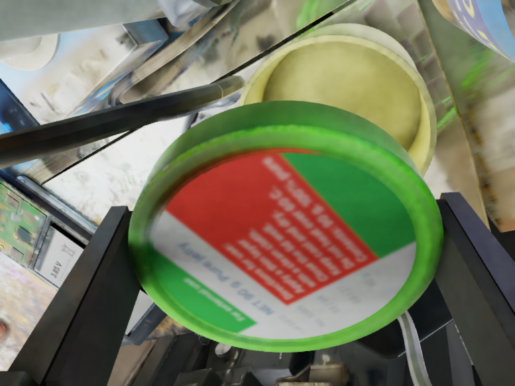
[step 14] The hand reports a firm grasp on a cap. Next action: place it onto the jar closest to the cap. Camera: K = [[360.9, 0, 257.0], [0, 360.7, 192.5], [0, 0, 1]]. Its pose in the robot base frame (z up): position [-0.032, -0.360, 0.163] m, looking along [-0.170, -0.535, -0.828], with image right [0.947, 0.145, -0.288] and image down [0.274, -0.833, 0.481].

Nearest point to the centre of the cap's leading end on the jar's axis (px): (306, 202)
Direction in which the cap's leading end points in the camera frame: [0.03, -0.58, 0.81]
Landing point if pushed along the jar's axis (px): (308, 167)
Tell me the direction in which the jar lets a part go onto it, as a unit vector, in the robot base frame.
[0.00, 0.00, -1.00]
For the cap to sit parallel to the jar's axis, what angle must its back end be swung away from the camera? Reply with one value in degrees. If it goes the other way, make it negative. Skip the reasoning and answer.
-2
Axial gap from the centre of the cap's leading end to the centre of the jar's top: 39.7 mm
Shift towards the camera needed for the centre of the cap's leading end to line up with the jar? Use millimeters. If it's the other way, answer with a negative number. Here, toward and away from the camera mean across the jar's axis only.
+11.5
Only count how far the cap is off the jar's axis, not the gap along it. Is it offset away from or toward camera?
Away
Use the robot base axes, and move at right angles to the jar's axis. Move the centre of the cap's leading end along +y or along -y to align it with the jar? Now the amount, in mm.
+y, 11.2 mm
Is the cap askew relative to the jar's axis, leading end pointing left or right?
Left
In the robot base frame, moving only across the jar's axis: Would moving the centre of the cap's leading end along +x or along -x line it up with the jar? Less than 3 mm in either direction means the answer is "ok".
+x
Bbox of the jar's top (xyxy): [234, 34, 437, 224]
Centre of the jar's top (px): (327, 141)
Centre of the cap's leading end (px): (281, 233)
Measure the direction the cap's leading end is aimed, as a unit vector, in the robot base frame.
[-0.27, 0.06, -0.96]
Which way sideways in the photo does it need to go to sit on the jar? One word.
right
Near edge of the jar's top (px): (367, 38)
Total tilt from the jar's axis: 16 deg
